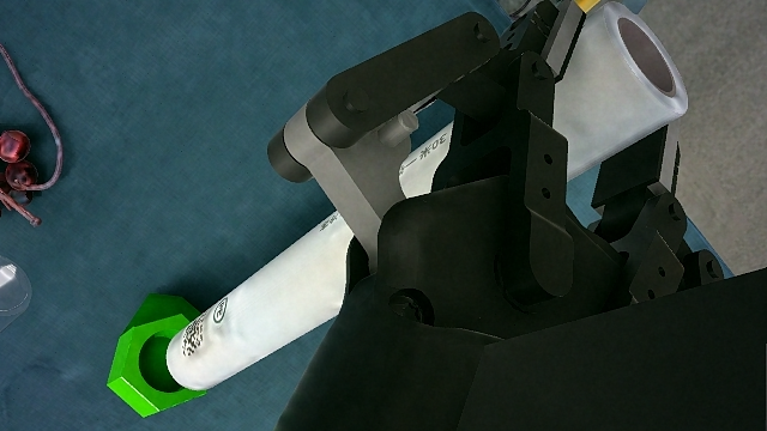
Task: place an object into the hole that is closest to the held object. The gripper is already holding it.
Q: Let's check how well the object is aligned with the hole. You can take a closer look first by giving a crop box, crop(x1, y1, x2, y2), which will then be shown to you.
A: crop(80, 191, 320, 431)
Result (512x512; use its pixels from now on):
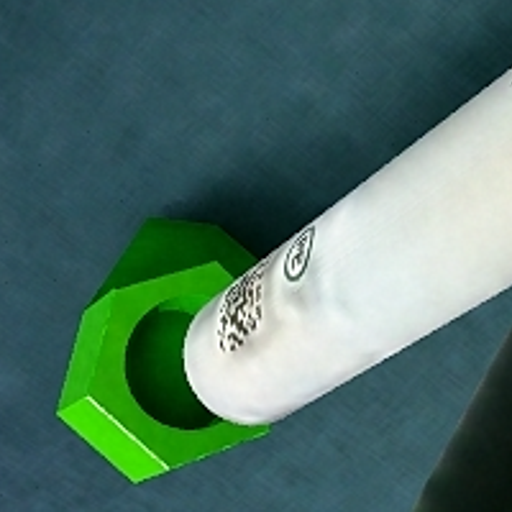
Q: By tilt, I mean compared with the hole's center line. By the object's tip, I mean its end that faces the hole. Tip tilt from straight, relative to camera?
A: 7° toward the camera.
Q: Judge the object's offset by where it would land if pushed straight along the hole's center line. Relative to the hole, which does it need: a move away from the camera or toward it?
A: toward
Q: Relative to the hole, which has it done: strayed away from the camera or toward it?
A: away
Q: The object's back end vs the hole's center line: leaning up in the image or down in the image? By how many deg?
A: 4° up
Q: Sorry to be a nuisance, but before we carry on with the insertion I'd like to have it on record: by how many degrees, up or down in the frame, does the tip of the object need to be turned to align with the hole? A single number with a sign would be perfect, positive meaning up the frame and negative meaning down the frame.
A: +4°
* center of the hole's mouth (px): (193, 361)
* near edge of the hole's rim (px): (130, 393)
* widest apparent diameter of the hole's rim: 136 px
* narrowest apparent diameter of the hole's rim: 133 px
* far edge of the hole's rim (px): (251, 331)
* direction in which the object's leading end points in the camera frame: [-0.62, 0.43, 0.66]
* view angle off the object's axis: 29°
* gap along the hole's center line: 0.0340 m
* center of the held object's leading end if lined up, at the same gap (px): (232, 339)
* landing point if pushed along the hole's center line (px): (209, 377)
